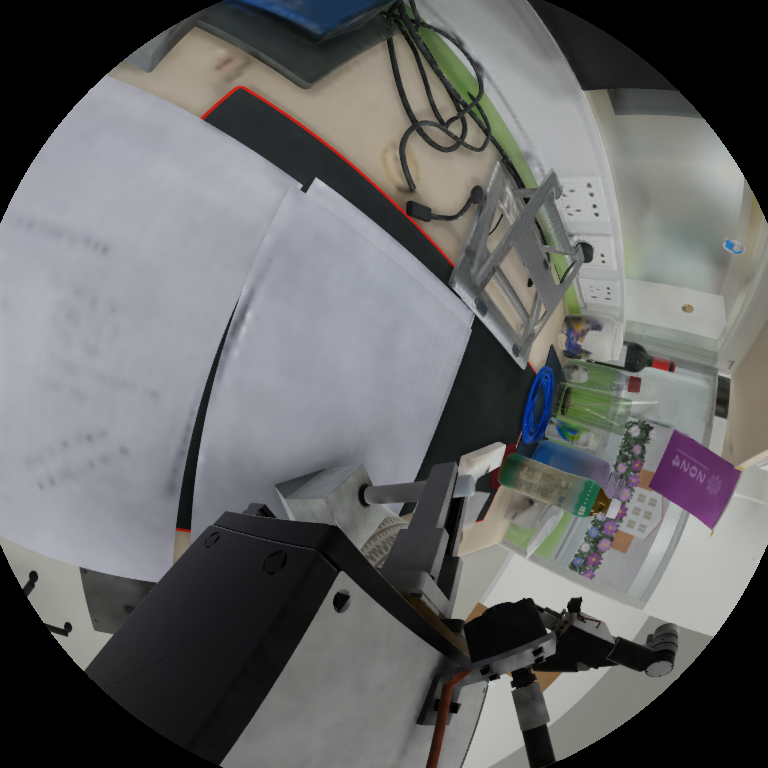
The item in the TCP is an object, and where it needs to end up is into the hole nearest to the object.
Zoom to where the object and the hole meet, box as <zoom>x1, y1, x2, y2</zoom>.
<zoom>320, 450, 430, 560</zoom>
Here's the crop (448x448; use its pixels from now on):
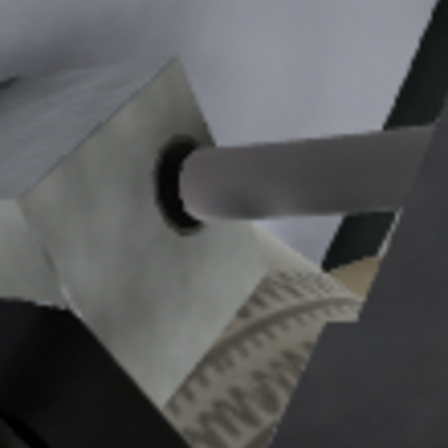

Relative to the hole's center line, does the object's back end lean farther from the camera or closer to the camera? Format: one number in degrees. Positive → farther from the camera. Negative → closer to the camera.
1

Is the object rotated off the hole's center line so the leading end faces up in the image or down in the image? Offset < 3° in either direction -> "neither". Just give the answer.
neither

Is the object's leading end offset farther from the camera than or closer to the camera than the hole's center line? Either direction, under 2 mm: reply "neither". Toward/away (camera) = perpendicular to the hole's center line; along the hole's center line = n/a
closer

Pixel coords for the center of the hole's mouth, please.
(185, 185)

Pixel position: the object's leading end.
(197, 185)

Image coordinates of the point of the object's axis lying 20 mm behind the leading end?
(308, 177)

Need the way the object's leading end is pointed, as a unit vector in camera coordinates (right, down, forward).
[-0.84, 0.26, 0.47]

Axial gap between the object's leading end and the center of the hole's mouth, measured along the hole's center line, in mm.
5 mm

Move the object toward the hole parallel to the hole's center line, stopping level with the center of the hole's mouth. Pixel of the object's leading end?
(171, 187)

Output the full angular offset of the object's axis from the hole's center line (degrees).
1
